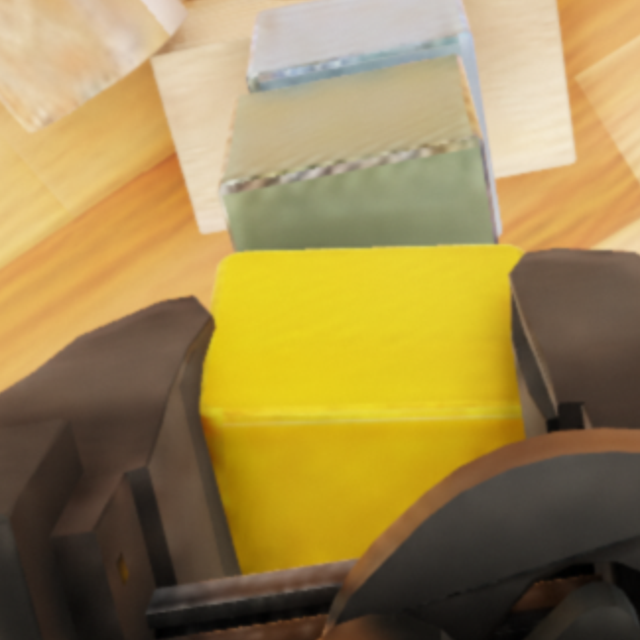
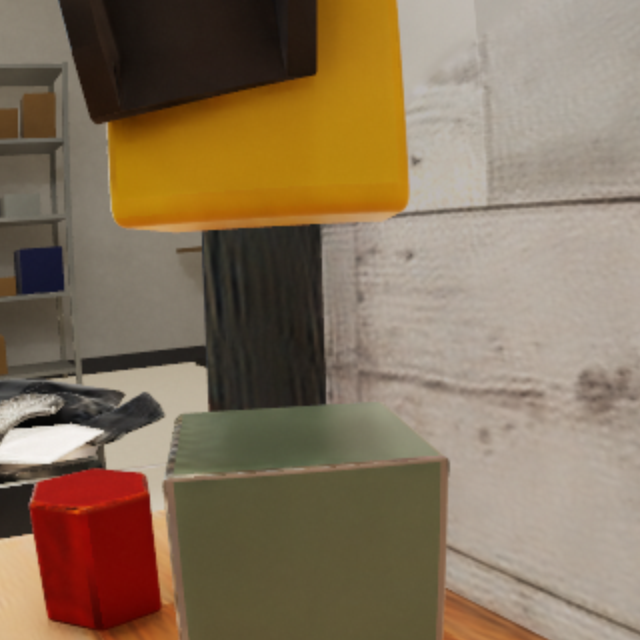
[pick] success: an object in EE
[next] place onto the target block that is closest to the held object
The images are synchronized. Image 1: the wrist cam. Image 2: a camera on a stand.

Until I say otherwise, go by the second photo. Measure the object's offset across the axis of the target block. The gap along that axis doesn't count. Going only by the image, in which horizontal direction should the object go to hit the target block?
Rightward
